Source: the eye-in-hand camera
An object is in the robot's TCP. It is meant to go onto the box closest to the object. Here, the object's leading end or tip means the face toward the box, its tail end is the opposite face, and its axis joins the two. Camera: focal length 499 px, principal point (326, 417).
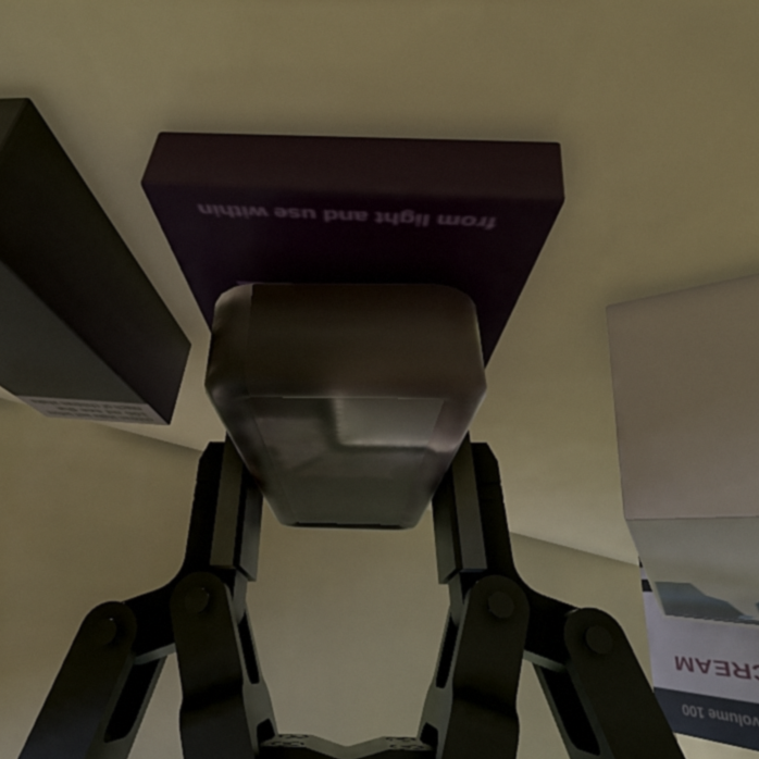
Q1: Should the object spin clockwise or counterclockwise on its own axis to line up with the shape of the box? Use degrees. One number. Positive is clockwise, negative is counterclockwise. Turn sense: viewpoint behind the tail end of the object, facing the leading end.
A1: -1
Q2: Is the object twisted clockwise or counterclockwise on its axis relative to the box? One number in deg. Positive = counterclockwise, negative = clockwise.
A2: -1
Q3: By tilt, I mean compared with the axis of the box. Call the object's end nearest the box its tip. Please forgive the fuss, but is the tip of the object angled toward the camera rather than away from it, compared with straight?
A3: No
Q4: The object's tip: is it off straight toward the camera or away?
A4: Away, by 2°.
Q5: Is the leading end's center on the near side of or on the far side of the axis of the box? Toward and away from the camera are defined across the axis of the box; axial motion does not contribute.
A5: Near side
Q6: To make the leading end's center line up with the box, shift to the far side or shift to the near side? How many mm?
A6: 6.5 mm to the far side
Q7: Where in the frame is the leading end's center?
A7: (347, 408)
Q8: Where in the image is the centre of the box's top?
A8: (348, 399)
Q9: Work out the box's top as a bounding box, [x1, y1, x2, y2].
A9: [126, 180, 570, 483]
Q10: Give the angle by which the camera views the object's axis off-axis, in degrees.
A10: 64
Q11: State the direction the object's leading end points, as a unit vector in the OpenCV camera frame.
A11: [0.03, -0.91, 0.42]
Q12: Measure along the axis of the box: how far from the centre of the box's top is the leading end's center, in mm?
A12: 5.7 mm
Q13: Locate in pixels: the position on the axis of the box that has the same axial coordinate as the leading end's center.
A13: (346, 418)
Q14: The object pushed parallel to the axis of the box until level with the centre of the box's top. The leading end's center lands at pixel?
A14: (349, 389)
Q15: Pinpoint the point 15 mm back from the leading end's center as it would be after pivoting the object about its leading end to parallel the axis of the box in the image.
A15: (340, 463)
